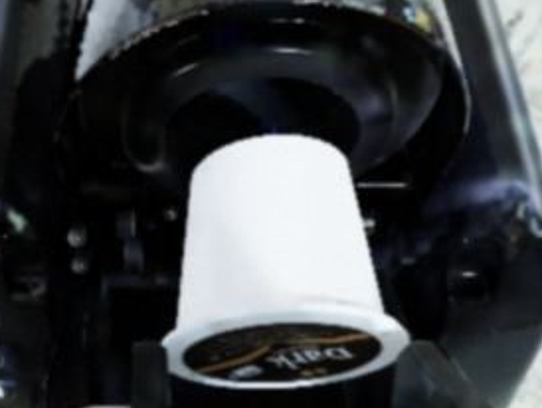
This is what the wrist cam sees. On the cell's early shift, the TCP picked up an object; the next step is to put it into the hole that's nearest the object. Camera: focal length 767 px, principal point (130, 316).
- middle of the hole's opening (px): (256, 144)
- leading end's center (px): (268, 179)
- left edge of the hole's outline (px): (159, 154)
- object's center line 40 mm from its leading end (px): (279, 342)
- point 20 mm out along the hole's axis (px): (261, 217)
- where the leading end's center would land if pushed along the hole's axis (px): (266, 144)
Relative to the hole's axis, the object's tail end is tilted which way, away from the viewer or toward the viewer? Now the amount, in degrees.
away, 3°
